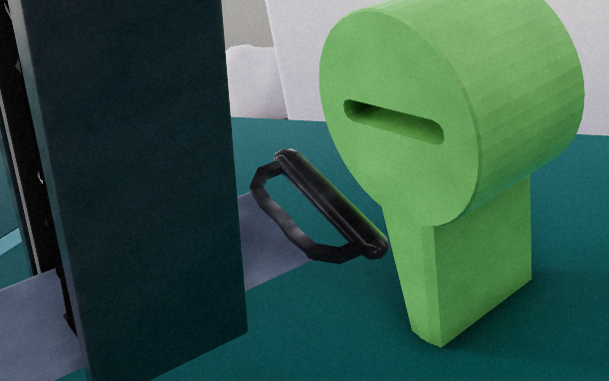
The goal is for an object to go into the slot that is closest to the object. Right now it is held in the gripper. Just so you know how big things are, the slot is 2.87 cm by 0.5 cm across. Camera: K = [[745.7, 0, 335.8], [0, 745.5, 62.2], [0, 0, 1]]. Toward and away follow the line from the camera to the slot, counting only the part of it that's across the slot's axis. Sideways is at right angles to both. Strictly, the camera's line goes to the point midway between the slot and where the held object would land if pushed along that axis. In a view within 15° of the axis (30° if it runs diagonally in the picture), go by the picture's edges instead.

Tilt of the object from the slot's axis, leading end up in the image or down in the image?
Down
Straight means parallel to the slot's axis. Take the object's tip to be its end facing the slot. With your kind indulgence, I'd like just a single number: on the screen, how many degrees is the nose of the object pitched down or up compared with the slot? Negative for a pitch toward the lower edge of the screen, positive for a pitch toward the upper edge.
-2°
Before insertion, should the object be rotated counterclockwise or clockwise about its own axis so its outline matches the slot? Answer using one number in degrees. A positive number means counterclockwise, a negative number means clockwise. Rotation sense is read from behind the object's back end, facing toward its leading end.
23
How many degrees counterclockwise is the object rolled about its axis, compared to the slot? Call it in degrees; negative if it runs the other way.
-23
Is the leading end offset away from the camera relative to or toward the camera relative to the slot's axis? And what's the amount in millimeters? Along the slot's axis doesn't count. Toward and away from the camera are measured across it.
12 mm toward
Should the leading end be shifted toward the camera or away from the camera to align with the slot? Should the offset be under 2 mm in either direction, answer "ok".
Away
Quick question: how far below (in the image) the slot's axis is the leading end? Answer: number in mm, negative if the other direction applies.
8
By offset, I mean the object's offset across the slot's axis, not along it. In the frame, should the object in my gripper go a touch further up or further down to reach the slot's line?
up
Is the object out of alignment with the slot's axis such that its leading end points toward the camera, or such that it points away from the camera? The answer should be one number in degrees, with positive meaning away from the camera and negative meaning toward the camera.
-1
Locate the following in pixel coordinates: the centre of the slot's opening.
[390, 120]
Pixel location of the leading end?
[339, 195]
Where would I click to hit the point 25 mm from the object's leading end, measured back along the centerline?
[203, 261]
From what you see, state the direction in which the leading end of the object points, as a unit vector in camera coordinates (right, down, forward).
[0.79, -0.28, 0.55]
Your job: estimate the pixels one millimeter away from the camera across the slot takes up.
3.1
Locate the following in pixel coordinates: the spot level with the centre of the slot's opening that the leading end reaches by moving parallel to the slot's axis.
[443, 140]
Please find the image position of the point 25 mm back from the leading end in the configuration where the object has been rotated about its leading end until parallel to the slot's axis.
[207, 265]
